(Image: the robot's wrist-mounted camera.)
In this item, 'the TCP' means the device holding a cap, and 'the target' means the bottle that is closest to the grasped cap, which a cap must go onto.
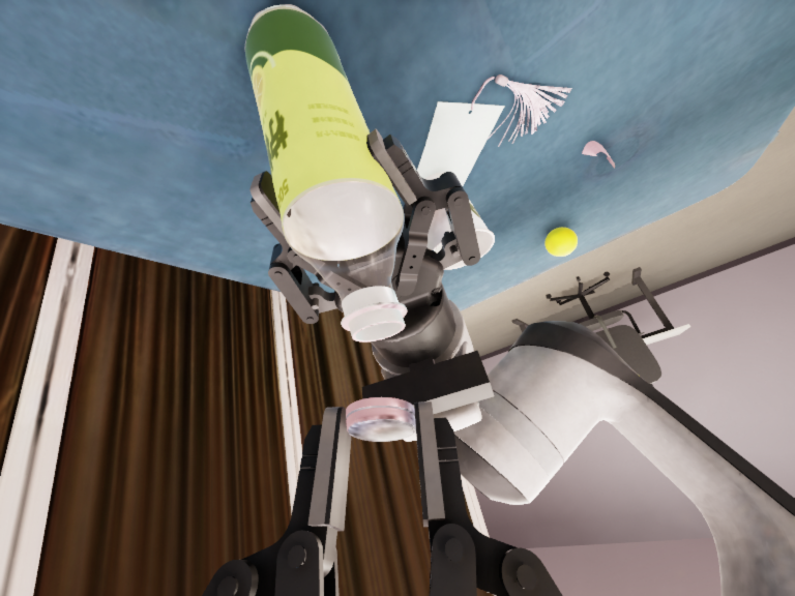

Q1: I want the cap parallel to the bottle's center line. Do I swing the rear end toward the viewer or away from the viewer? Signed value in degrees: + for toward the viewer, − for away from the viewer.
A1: -16.4

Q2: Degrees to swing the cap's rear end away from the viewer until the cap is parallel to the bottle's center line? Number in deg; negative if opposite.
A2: +16.4

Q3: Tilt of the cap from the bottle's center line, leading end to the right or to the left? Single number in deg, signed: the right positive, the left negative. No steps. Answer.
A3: +12.5

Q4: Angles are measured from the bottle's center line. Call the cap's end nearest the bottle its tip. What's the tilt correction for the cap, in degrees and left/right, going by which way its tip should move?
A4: 12.5° left
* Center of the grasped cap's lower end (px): (380, 410)
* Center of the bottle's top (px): (379, 332)
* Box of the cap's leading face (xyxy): [345, 396, 415, 422]
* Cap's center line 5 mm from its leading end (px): (380, 423)
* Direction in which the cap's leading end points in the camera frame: [-0.03, -0.76, 0.65]
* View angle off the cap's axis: 69.5°

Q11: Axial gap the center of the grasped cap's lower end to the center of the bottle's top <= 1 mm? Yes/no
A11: No
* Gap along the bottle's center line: 33.1 mm
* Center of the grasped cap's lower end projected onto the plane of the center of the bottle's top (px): (364, 335)
